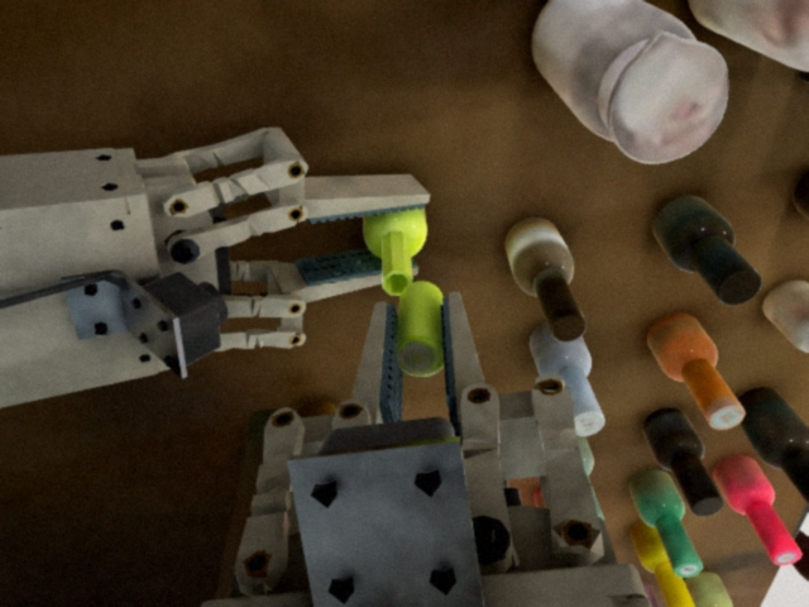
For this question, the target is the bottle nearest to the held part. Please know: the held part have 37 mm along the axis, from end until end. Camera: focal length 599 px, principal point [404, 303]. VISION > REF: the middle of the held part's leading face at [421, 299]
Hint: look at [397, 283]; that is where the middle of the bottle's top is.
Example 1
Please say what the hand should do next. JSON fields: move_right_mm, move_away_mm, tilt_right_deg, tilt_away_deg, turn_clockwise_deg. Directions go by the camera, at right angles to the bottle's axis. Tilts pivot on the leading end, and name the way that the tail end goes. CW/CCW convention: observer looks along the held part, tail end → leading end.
{"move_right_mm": -9.0, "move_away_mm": 1.5, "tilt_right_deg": 3, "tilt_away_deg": 3, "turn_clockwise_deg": 0}
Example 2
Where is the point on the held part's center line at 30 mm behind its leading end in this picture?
[421, 345]
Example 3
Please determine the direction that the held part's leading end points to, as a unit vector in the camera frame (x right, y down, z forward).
[0.02, -0.54, 0.84]
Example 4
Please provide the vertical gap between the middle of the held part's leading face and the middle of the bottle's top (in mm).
14.2 mm
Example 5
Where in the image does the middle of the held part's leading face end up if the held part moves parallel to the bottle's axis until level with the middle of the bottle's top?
[419, 278]
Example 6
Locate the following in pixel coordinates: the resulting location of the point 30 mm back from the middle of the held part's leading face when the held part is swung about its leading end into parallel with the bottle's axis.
[426, 349]
